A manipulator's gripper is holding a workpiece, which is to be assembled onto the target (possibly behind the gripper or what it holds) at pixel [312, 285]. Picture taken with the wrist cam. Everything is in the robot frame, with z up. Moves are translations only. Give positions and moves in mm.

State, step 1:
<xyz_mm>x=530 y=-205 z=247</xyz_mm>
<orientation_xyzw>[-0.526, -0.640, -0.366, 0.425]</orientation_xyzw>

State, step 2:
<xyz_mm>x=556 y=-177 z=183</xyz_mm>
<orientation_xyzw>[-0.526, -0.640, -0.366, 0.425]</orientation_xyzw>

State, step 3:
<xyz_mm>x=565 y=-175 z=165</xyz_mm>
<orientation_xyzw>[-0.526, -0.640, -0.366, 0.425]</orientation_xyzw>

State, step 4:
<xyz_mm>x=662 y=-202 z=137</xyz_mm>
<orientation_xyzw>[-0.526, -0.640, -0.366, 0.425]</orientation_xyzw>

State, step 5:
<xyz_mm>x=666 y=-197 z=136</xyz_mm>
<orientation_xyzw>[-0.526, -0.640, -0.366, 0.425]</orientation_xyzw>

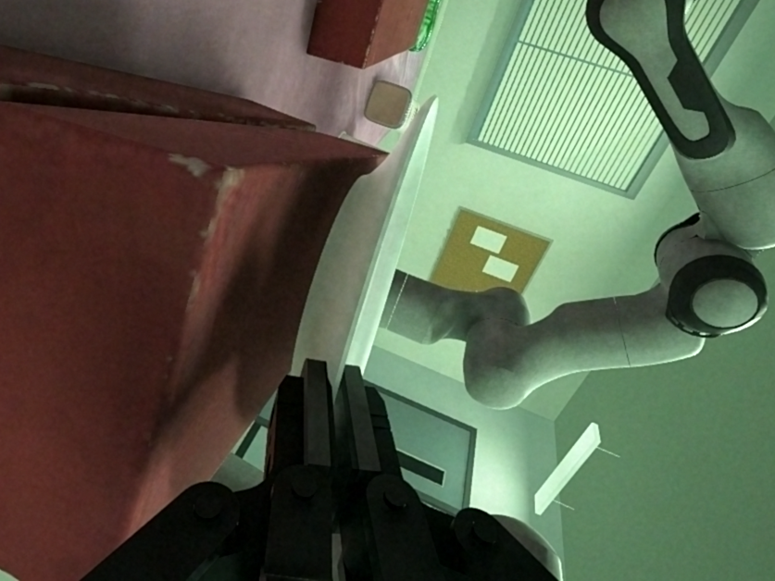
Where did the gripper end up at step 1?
x=530 y=-205 z=247
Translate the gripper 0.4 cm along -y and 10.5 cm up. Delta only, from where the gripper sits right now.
x=0 y=-4 z=105
